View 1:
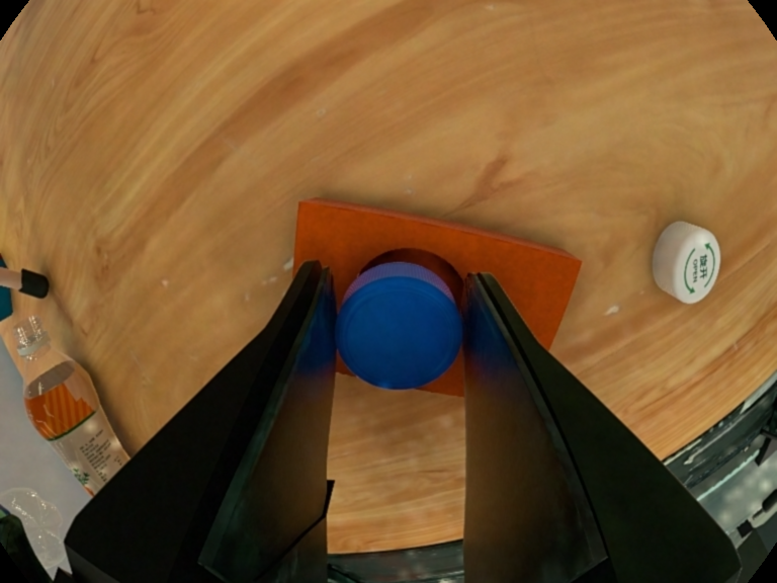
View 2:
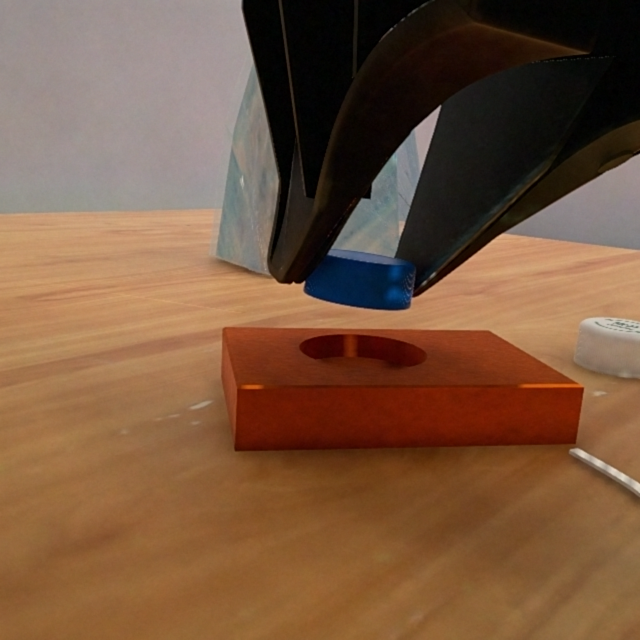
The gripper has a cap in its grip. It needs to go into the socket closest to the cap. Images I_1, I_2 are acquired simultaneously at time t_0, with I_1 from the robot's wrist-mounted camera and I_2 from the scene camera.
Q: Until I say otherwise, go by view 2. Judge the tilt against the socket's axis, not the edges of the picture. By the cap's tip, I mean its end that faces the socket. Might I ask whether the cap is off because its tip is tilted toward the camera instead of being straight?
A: Yes
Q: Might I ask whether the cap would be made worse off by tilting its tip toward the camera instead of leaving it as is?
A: Yes
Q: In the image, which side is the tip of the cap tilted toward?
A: Left
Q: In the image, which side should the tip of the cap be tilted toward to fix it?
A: Right
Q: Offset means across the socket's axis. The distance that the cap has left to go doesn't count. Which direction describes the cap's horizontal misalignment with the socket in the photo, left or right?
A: Left
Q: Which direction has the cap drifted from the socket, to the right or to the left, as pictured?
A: It has drifted to the left.
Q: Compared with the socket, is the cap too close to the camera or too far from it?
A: Too far
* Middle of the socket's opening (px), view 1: [408, 306]
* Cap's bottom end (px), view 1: [398, 318]
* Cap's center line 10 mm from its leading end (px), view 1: [398, 337]
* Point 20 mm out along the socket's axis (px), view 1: [404, 338]
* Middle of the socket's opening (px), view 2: [363, 350]
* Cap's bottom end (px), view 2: [356, 298]
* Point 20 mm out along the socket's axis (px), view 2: [368, 280]
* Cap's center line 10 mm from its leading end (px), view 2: [362, 263]
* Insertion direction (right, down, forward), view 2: [-0.06, 0.97, 0.22]
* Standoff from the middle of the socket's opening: 0.0143 m
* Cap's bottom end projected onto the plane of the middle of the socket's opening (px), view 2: [353, 348]
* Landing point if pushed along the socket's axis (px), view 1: [402, 298]
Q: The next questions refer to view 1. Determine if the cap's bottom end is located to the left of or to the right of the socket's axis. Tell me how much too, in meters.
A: 0.0023 m left
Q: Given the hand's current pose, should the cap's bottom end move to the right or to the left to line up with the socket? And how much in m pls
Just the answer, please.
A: 0.0023 m right
